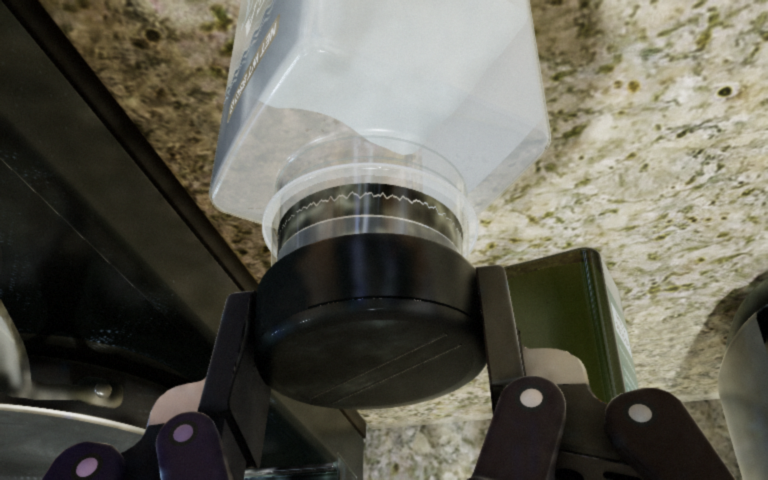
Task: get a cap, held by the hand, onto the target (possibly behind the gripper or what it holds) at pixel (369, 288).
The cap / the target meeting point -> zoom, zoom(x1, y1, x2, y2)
zoom(150, 140, 490, 480)
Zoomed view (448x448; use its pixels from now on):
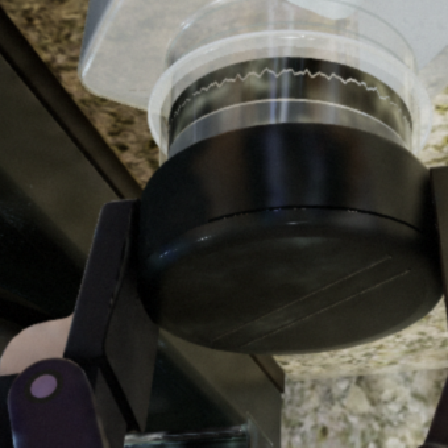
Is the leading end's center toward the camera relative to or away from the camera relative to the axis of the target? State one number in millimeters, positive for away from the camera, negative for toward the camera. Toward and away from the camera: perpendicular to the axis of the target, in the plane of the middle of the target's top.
0
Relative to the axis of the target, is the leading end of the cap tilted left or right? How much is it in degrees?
3° left
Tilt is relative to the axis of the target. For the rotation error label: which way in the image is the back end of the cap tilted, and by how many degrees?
Right, 3°
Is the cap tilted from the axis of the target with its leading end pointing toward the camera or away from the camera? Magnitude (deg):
0°
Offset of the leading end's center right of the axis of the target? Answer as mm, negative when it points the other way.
0
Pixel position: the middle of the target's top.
[289, 195]
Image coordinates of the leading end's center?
[289, 204]
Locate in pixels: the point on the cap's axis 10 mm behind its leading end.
[291, 252]
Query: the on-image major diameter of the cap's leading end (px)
295
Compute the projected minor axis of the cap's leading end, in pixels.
148
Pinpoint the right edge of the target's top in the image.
[419, 197]
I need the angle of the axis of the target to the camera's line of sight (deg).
60
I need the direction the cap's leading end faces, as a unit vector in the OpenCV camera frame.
[-0.06, -0.83, 0.56]
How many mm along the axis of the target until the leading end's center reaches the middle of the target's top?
2 mm
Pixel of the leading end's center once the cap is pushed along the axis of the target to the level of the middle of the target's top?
[289, 196]
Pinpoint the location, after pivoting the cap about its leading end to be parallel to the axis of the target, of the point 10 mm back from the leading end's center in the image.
[288, 252]
